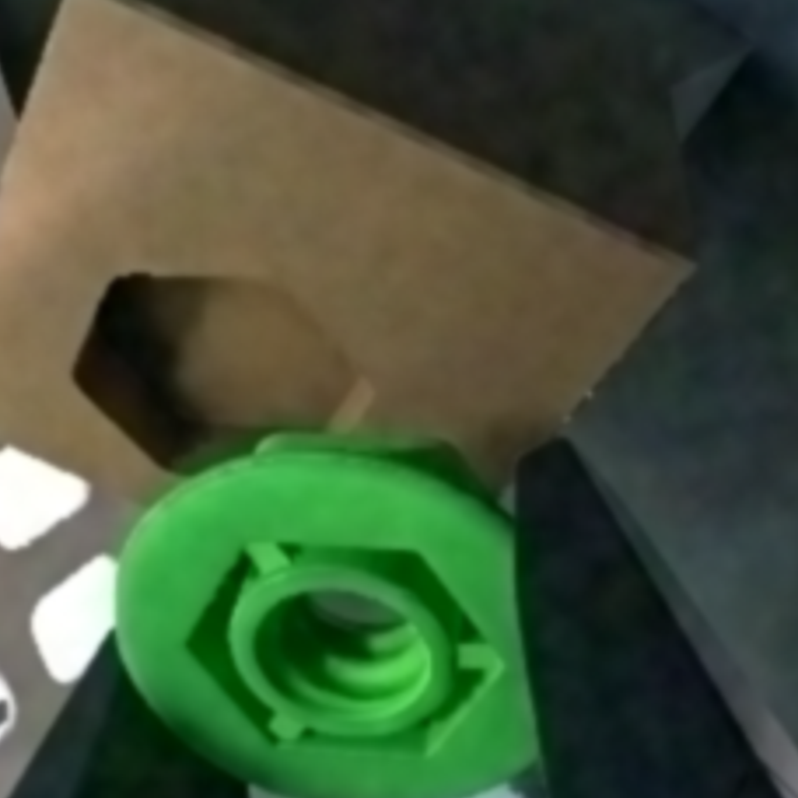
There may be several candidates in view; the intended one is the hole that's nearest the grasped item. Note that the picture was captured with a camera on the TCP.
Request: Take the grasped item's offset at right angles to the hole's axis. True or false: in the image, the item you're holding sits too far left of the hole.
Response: False
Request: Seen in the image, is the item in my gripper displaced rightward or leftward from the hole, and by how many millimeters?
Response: Rightward, 16 mm
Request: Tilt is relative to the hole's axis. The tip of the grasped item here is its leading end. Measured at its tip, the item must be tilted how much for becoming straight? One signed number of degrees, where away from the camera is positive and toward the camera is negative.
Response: -14°
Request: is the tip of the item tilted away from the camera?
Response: yes
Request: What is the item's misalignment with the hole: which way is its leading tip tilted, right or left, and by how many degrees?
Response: Right, 5 degrees
